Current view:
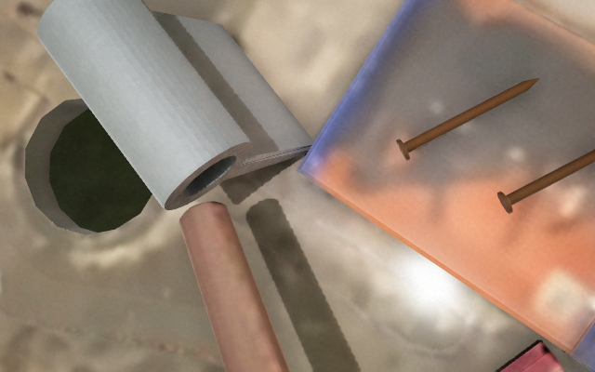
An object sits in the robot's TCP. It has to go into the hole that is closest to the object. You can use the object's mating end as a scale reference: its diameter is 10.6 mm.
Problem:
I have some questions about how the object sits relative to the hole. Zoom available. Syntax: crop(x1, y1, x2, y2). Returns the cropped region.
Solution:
crop(70, 52, 390, 372)
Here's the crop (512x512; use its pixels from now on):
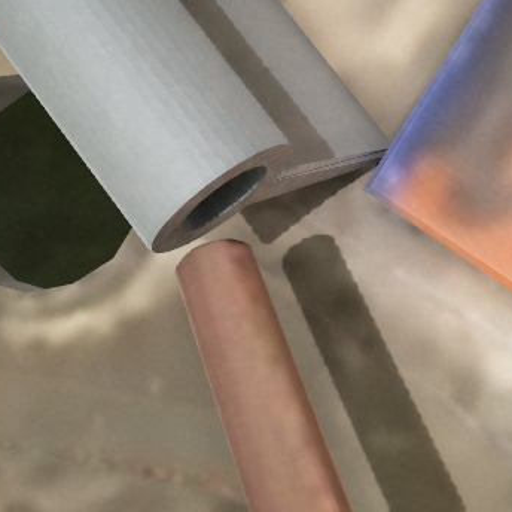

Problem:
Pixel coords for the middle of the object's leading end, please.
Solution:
(211, 254)

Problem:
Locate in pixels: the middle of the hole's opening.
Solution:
(224, 199)

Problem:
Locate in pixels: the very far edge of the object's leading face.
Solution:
(219, 268)

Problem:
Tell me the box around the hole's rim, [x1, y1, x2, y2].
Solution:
[180, 165, 266, 232]

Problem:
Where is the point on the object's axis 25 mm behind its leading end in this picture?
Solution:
(277, 444)

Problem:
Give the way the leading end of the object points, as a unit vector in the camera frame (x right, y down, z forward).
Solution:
[-0.36, -0.85, 0.40]

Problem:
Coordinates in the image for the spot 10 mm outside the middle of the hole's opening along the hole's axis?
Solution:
(273, 264)

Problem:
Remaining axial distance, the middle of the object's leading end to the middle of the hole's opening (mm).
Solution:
4.2 mm

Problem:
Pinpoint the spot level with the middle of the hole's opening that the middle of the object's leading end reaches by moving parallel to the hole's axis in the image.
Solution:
(191, 227)

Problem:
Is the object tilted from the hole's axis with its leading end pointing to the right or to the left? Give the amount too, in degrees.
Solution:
Right, 16°

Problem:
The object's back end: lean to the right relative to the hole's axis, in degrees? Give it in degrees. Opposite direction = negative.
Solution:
-16

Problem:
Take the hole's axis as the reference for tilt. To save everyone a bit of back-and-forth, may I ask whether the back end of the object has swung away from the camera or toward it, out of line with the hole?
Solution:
Toward

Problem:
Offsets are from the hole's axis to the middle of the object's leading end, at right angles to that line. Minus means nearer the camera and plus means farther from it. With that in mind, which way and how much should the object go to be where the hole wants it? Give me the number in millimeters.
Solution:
-1.8 mm

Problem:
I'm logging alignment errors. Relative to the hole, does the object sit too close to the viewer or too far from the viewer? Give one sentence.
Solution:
It sits too far from the viewer.

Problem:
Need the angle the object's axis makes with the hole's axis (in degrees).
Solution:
21°
